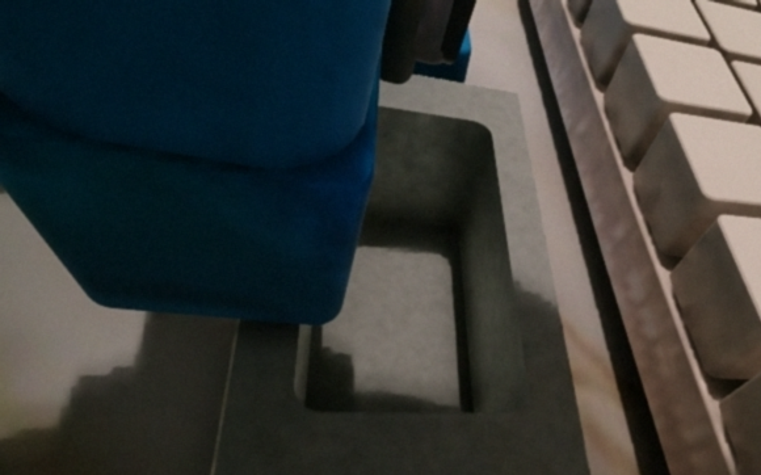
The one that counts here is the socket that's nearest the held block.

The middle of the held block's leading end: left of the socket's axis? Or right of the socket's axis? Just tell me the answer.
left

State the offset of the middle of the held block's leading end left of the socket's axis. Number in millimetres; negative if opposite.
26.6

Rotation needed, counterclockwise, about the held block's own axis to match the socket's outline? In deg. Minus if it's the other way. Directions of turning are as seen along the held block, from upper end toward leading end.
1

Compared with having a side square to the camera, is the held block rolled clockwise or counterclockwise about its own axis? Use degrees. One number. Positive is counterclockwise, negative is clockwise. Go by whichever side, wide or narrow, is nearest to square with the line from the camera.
-10

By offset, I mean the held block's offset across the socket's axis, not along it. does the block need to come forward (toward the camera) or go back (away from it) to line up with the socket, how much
forward, 11.8 mm

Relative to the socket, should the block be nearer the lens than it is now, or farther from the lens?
Nearer

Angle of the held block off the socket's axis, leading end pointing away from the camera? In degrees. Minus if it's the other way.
14

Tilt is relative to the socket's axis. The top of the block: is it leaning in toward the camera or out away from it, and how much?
In toward the camera, 14 degrees

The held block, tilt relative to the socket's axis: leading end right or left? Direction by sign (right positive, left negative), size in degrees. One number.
-4

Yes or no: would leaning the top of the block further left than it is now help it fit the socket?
yes
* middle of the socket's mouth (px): (413, 234)
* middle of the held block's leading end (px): (248, 123)
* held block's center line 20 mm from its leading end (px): (240, 24)
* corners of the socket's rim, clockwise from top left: (322, 96), (490, 123), (531, 413), (291, 411)
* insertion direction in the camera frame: [-0.27, 0.53, 0.80]
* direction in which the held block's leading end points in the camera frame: [-0.35, 0.32, 0.88]
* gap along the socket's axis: 9.5 mm
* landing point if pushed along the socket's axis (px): (253, 169)
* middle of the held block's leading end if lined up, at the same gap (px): (421, 195)
